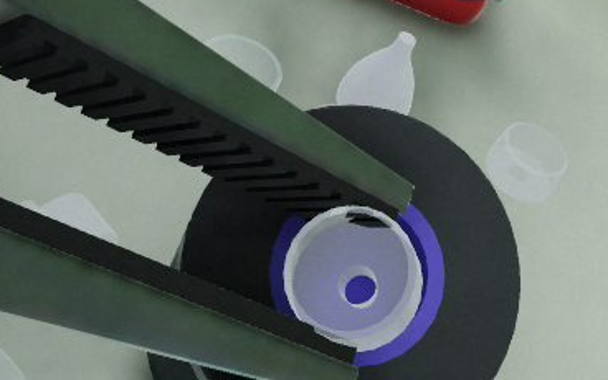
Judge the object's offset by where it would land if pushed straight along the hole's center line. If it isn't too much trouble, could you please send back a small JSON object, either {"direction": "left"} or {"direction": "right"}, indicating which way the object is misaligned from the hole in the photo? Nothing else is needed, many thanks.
{"direction": "left"}
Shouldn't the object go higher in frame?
Yes
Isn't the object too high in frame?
No
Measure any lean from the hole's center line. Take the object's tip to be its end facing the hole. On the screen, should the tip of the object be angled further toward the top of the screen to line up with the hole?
Yes
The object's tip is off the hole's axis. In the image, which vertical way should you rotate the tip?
Up
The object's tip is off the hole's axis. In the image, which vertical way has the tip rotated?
Down
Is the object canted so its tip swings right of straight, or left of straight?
Right
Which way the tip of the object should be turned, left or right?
It should be turned to the left.
